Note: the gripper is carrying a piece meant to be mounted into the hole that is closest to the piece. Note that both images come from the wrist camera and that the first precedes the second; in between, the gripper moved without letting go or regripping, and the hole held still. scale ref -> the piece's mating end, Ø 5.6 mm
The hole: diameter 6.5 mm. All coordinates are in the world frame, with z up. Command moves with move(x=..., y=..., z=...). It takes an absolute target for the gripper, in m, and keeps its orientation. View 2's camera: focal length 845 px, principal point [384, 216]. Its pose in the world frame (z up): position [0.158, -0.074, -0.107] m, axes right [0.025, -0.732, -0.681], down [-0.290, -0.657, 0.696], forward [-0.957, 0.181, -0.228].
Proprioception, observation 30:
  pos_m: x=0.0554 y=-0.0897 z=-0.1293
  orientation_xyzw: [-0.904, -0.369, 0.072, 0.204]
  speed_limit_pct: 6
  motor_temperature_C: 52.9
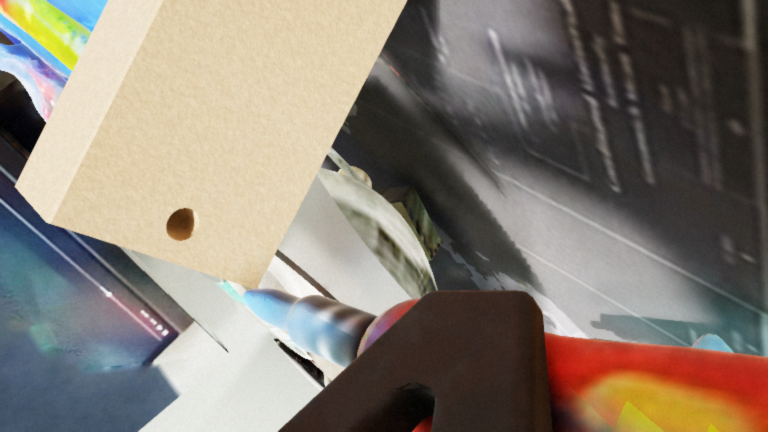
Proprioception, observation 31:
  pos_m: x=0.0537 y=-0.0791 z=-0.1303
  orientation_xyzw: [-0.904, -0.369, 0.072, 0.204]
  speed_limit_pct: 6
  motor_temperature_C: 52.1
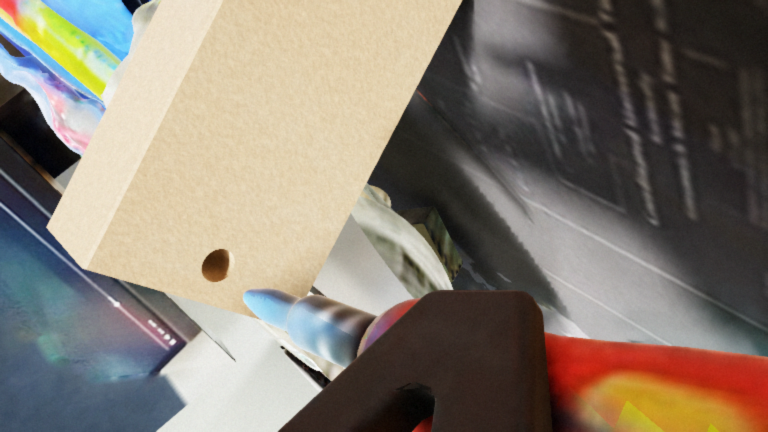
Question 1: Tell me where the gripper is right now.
x=0.0537 y=-0.0791 z=-0.1303
